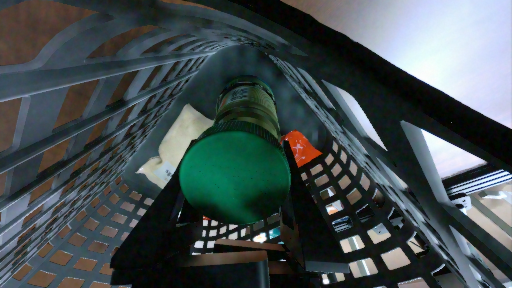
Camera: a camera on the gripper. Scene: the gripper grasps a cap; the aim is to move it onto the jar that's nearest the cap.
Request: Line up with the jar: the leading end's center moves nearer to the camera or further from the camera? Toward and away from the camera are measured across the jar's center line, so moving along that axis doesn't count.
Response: further
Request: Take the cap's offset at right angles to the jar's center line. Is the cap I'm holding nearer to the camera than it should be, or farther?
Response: It's nearer than it should be.
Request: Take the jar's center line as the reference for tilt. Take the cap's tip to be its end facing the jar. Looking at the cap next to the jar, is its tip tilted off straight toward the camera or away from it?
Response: Its tip is tilted off away from the camera.
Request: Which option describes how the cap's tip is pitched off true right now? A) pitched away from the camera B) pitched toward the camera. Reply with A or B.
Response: A
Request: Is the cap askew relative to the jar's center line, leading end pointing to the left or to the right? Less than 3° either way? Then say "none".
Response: none
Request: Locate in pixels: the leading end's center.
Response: (238, 167)
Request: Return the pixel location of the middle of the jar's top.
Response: (245, 147)
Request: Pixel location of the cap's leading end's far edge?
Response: (234, 204)
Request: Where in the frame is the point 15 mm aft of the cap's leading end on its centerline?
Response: (235, 179)
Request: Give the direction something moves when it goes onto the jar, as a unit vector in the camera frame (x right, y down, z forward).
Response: [0.00, -0.61, 0.79]
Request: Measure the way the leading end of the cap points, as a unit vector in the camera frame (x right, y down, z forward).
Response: [0.00, -0.37, 0.93]
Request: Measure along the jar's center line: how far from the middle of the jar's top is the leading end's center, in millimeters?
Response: 32.1 mm
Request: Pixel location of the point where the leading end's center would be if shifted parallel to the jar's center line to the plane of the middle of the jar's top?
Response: (241, 140)
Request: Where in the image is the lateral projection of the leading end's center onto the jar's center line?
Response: (242, 174)
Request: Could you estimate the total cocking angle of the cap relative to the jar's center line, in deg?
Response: 16.0
